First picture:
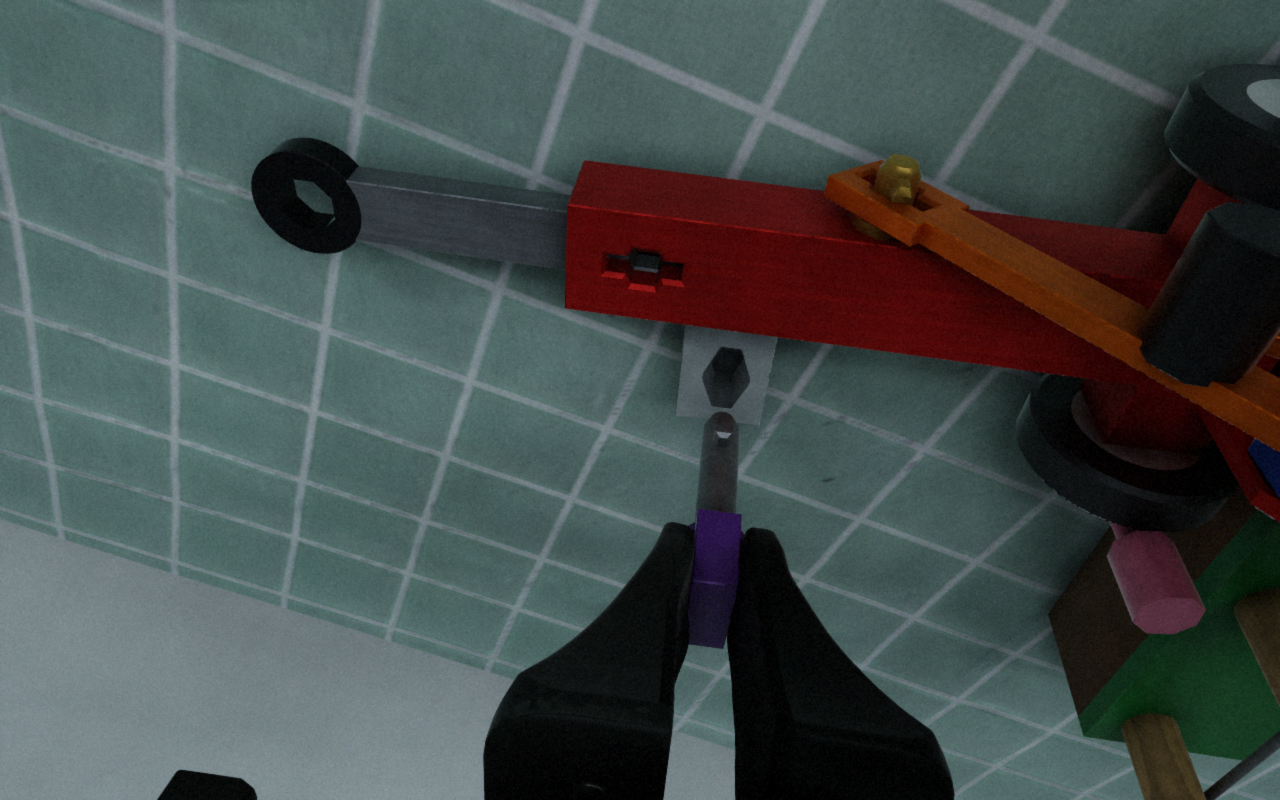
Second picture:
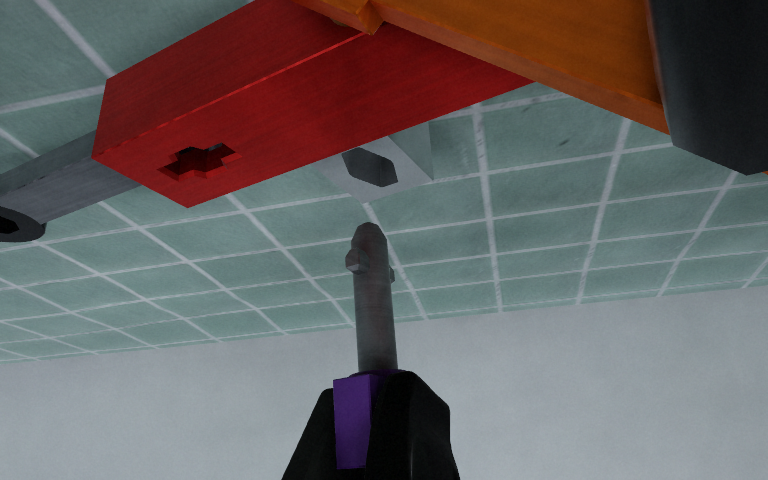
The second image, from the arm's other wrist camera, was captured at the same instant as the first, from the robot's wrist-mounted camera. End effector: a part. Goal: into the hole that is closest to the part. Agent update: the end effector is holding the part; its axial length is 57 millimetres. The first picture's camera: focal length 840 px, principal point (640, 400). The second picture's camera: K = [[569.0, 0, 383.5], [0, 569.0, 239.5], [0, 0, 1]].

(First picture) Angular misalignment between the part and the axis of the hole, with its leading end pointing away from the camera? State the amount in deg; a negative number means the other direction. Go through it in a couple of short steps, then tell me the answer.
Leading end at (722, 415)
50 mm back along its center line: (710, 588)
If it were straight, that would be at (711, 580)
The difference has a component of 8.3 px away from the camera
At about 2.98 px/mm, that's 8.3 / 2.98 = 2.8 mm
Its back end leans asin(2.8 / 50) = 3° that way, so its leading end points towards the camera
Final answer: -3
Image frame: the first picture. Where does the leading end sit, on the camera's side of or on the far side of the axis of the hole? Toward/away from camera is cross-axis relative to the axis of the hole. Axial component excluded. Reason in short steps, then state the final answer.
The first picture: leading end at (722, 415), hole at (726, 378)
The second picture: leading end at (367, 223), hole at (370, 168)
Let g be the gap along the axis, d the offset away from the first picture's camera, and s the offset to the right in the first picture
s ≈ -0.3 mm
In the first picture it looks 9.2 mm out along the axis: 0.64 g + 0.77 d = 9.2
In the second picture it looks 13.5 mm out along the axis: 0.85 g + 0.44 d - 0.3 s = 13.5
Solving: g = 16.8 mm, d = -2.0 mm
Final answer: camera's side
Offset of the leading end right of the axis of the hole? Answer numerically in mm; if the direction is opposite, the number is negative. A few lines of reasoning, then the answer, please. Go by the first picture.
Leading end at (722, 415), hole at (726, 378)
Gap along the axis ≈ 17.0 mm
Pushed straight in, it lands at (725, 372)
Its miss has a component of 1.3 px left
Scale that way ≈ 3.82 px/mm
Offset = 1.3 / 3.82 = 0.3 mm
Final answer: -0.3
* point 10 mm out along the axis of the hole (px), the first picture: (724, 403)
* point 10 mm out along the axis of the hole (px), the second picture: (372, 201)
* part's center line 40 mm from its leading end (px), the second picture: (379, 386)
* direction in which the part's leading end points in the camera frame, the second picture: [-0.08, -0.92, 0.38]
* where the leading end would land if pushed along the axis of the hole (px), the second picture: (365, 165)
